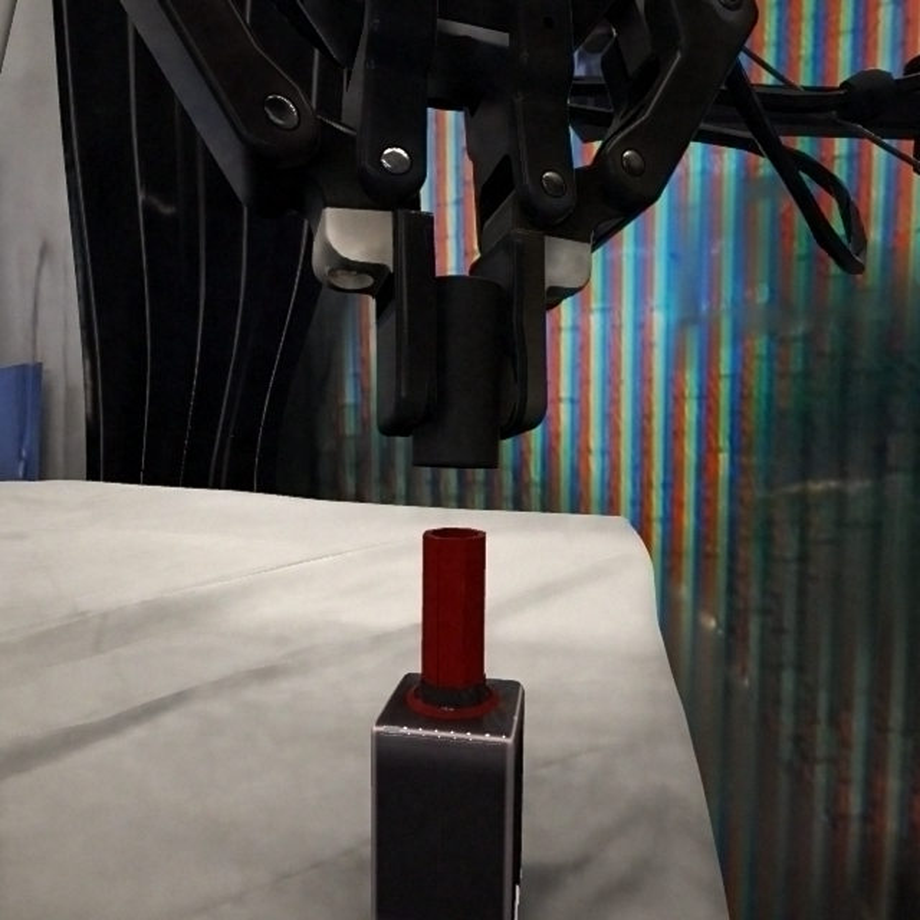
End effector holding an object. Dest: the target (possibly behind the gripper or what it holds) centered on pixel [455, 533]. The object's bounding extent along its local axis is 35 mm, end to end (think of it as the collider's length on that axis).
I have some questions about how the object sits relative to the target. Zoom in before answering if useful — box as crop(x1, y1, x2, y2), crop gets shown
crop(270, 280, 640, 650)
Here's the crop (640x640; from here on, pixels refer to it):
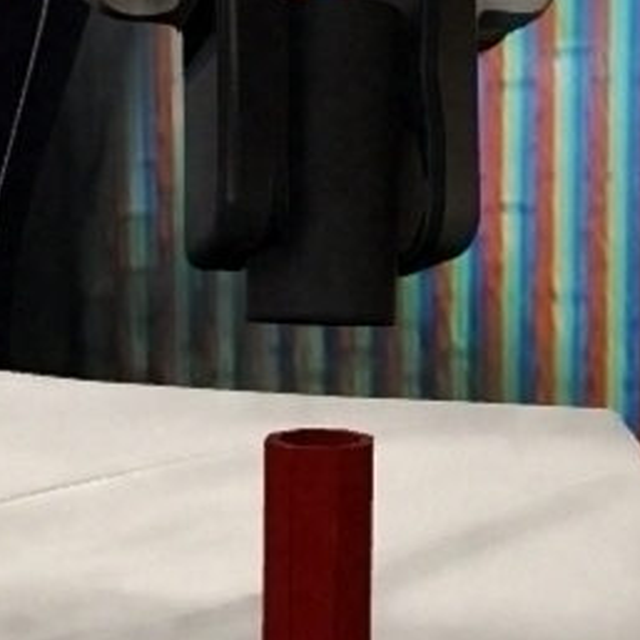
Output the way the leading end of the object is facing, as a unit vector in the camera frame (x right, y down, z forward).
[-0.03, 1.00, -0.05]
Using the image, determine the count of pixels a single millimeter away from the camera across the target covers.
1.7
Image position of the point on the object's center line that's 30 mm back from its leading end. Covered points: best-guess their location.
(328, 55)
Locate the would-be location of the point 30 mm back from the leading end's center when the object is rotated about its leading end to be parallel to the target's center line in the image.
(319, 48)
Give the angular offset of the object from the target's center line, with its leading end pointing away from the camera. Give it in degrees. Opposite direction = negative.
-7
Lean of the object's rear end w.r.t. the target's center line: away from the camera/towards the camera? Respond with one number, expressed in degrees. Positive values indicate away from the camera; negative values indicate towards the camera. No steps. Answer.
7
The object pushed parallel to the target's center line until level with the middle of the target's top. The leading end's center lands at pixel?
(320, 437)
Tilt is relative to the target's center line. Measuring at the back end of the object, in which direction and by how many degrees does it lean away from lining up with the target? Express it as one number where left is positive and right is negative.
-2°
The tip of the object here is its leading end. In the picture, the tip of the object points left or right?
left
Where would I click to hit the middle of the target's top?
(320, 437)
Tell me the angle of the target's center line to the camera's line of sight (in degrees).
79°
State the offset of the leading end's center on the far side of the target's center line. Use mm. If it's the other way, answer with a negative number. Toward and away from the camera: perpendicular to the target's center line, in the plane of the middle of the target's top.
0.4
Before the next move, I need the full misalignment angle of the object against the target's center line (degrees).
8°
